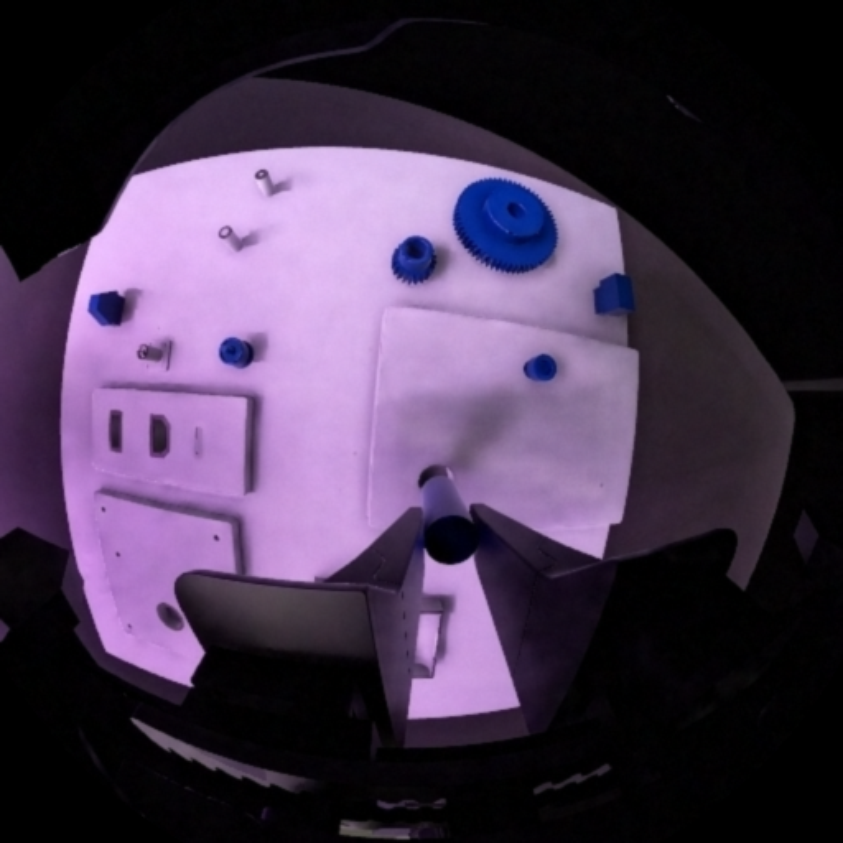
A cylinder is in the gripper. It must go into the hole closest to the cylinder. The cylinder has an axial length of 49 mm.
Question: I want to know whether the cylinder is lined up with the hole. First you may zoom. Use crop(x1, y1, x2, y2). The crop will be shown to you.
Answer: crop(360, 400, 530, 570)
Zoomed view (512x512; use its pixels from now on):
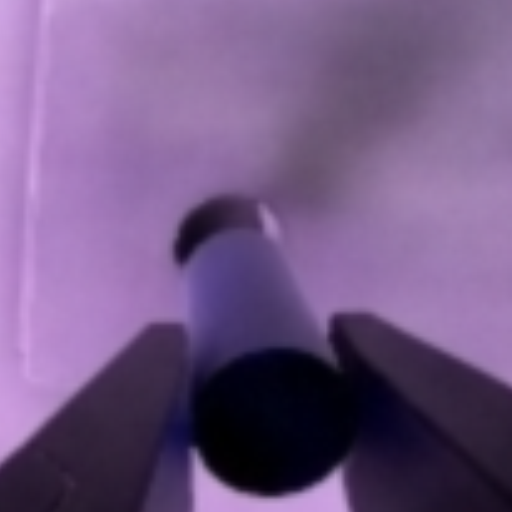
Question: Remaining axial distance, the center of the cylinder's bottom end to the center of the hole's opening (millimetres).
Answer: Unclear at this size: probably 11 to 28 mm. A closer look would settle it.
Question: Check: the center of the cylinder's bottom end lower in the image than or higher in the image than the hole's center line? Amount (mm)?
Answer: lower, 1.1 mm
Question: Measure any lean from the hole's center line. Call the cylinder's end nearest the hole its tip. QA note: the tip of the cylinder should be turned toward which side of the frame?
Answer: Left
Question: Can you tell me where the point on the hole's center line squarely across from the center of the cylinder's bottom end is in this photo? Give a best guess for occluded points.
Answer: (248, 274)
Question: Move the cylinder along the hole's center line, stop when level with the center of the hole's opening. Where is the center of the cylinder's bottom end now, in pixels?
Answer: (219, 255)
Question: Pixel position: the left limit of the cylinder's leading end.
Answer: (182, 282)
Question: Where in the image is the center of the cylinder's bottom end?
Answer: (239, 282)
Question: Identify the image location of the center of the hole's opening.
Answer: (228, 248)
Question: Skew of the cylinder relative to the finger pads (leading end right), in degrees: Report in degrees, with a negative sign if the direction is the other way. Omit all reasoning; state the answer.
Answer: 0
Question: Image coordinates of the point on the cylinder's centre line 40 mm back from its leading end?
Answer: (265, 388)
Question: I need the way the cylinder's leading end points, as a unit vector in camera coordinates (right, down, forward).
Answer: [-0.01, -0.06, 1.00]
